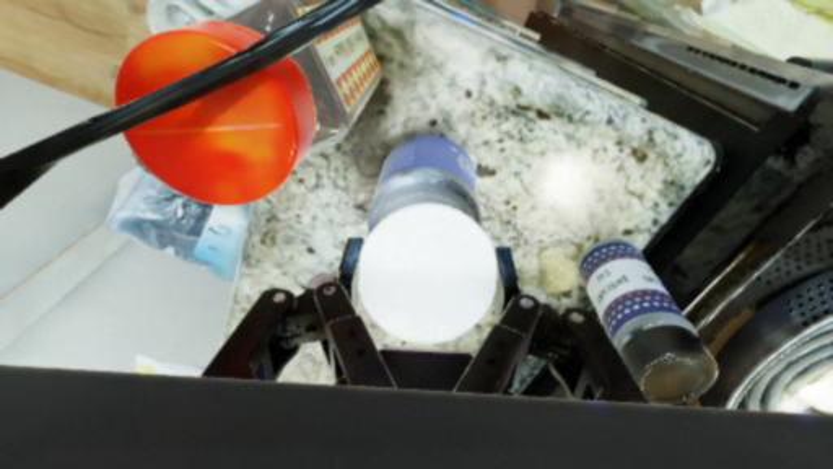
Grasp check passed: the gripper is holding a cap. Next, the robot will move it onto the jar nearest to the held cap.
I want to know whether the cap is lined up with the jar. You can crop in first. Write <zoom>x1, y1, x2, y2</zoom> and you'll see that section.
<zoom>270, 110, 540, 380</zoom>
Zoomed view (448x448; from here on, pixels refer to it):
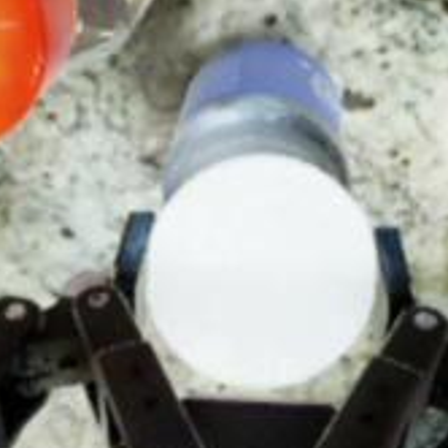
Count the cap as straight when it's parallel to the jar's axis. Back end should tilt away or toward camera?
away
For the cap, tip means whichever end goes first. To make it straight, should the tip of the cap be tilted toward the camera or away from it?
The tip should be tilted 27° toward the camera.
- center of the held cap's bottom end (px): x=260, y=267
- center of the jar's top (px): x=252, y=218
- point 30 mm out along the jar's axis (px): x=247, y=275
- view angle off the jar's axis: 33 degrees
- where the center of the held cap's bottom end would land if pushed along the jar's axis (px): x=262, y=219
